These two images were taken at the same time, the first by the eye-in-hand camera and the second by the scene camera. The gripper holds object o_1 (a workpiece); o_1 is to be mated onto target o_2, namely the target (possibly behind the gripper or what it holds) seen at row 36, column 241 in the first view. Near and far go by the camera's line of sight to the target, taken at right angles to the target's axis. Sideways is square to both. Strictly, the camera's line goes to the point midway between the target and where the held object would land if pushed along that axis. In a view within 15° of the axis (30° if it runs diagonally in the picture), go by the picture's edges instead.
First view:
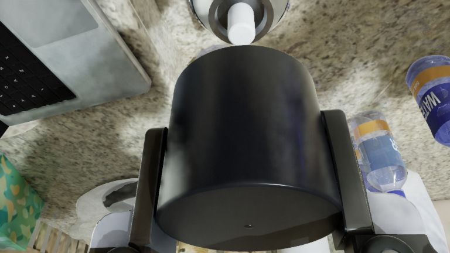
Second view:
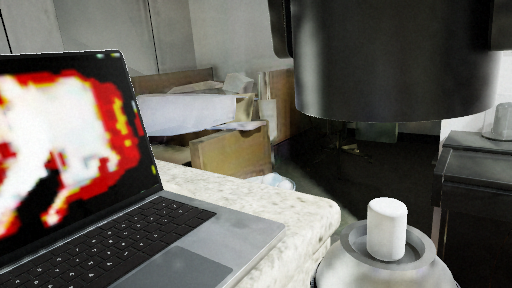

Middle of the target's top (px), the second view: (386, 204)
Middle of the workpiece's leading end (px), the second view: (385, 101)
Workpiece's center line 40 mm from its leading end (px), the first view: (247, 203)
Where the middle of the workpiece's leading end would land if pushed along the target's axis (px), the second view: (381, 208)
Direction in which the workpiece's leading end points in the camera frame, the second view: [0.09, 0.95, 0.30]
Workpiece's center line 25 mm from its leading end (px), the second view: (387, 7)

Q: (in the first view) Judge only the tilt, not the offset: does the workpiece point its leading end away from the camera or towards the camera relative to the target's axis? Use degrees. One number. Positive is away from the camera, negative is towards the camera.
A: -1

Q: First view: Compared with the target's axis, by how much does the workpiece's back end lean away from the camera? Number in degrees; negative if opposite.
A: 1
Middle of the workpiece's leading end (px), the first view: (243, 101)
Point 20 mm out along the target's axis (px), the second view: (389, 145)
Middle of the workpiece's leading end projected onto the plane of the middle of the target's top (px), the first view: (241, 43)

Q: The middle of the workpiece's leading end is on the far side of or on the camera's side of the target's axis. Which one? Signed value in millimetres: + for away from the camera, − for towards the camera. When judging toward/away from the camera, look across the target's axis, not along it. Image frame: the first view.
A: 3.8

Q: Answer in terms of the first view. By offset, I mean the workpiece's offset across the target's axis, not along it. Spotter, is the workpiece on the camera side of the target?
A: No
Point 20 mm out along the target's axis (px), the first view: (242, 67)
